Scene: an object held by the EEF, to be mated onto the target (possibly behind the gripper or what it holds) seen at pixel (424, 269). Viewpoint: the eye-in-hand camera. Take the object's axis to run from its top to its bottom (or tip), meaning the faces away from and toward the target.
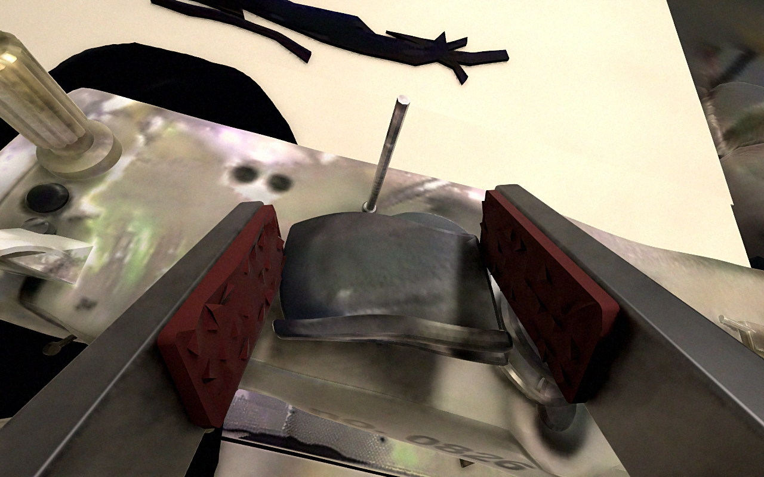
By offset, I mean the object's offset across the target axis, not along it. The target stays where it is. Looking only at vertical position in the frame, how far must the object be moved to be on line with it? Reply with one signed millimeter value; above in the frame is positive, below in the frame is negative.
+7.4 mm
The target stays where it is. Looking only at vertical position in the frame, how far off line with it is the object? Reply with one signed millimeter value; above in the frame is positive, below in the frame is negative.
-7.4 mm
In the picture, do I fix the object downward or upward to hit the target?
Fix it upward in the picture.
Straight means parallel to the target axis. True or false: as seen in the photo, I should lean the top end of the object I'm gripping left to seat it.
False
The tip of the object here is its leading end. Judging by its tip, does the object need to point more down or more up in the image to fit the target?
up
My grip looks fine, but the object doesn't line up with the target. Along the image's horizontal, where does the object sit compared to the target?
To the left of it.
